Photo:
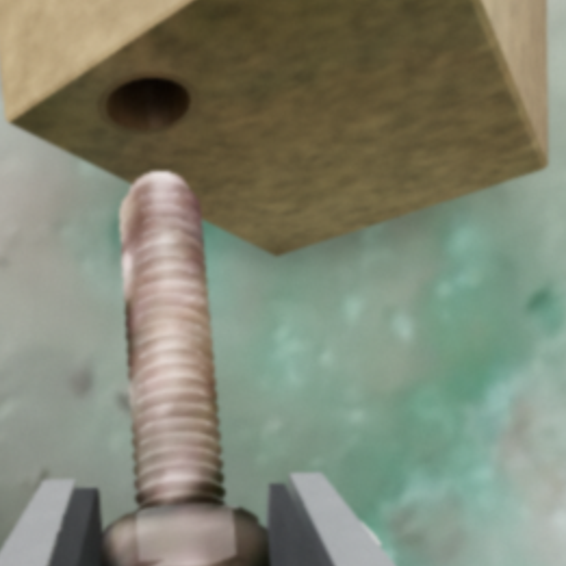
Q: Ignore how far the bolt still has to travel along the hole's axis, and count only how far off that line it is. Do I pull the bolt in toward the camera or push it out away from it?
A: Push it out away from the camera, 3.5 mm.
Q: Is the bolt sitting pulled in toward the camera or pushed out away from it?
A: Pulled in toward the camera, 3.5 mm.
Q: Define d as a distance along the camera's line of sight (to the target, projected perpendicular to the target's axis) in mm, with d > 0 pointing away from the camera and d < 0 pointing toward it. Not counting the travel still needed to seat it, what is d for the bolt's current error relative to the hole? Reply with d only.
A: -3.5
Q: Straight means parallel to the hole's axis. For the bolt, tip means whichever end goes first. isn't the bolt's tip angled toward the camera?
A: no
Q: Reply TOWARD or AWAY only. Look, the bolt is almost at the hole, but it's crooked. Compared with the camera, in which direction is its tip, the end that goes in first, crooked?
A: AWAY
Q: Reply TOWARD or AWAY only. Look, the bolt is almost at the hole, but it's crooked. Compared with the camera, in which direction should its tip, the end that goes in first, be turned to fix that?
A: TOWARD
